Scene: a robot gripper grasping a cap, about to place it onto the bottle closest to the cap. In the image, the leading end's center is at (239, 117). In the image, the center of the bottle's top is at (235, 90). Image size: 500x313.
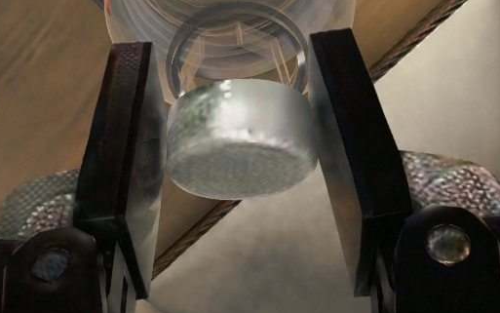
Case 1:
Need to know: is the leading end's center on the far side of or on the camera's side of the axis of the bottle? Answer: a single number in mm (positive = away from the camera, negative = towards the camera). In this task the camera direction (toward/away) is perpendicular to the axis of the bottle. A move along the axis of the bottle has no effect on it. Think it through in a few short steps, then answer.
Leading end at (239, 117), bottle at (235, 90)
Gap along the axis ≈ 9.0 mm
Pushed straight on, it lands at (236, 91)
Its miss has a component of 1.0 px away from the camera
Scale that way ≈ 4.52 px/mm
Offset = 1.0 / 4.52 = 0.2 mm
Answer: 0.2
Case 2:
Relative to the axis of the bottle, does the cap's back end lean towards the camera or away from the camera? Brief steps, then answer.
If it were straight, the cap would be seen about 33° from end-on
It's seen about 62° from end-on
Its back end leans 62 - 33 = 29° away from the camera, so its leading end points towards the camera
Answer: away
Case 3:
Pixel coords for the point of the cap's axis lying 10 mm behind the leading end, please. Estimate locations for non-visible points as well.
(243, 169)
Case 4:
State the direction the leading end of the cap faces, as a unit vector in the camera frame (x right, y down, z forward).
[-0.05, -0.86, 0.51]
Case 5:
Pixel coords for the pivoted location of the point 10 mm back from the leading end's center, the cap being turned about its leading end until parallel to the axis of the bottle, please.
(242, 150)
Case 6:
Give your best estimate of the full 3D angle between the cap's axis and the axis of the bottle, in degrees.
29°
